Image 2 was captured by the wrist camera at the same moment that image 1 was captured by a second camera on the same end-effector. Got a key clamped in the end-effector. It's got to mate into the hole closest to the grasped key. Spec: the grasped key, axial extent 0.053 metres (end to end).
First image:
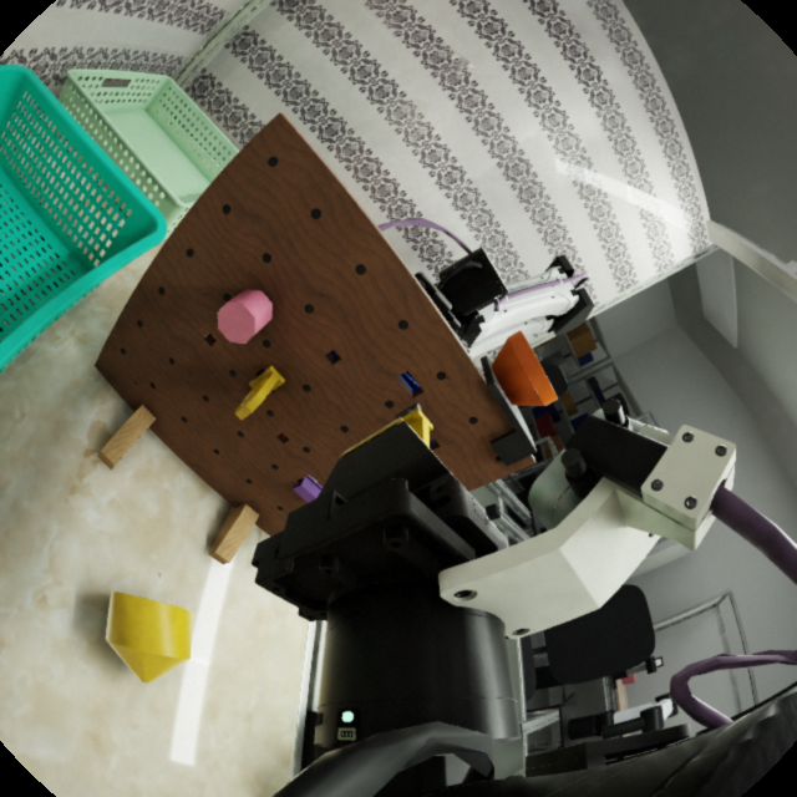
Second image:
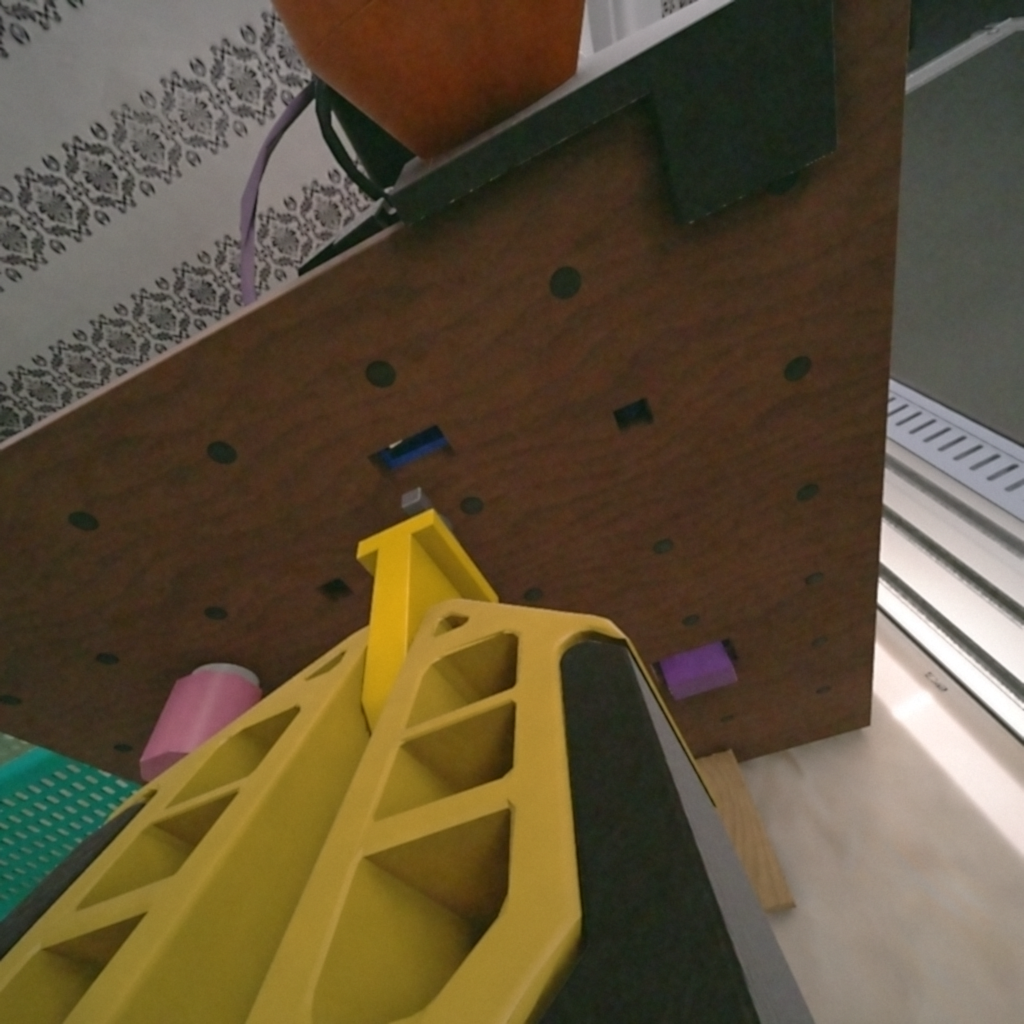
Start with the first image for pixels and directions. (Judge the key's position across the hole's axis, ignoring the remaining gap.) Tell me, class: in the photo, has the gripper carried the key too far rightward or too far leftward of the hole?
It has carried it too far rightward.
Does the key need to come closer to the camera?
Yes.
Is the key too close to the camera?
No.
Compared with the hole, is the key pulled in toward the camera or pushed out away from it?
Pushed out
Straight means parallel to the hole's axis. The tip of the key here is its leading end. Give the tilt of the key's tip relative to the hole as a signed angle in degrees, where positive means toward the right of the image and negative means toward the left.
-4°
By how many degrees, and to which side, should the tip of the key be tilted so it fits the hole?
4° to the right
